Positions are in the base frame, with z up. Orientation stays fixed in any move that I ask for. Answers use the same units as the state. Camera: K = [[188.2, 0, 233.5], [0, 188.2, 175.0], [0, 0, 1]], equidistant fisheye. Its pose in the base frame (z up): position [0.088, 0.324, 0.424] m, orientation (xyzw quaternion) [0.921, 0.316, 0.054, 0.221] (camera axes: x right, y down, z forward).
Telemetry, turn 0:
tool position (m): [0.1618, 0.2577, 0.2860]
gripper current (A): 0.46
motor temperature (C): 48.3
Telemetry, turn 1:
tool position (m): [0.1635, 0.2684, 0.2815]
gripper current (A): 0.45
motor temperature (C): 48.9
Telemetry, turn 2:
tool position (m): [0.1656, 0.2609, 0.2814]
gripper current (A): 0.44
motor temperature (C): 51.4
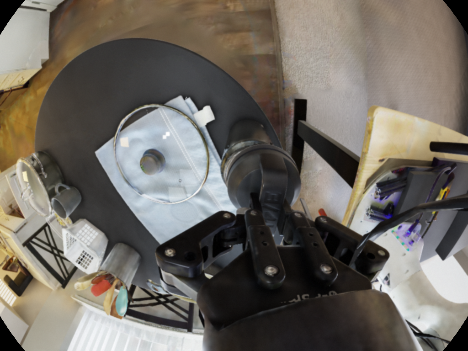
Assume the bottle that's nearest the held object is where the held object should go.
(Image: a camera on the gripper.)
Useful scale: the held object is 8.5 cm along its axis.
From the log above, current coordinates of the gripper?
[0.1656, 0.2609, 0.2814]
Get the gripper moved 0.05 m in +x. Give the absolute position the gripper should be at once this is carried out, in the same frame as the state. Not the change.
[0.2156, 0.2609, 0.2814]
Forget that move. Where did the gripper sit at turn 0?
[0.1618, 0.2577, 0.2860]
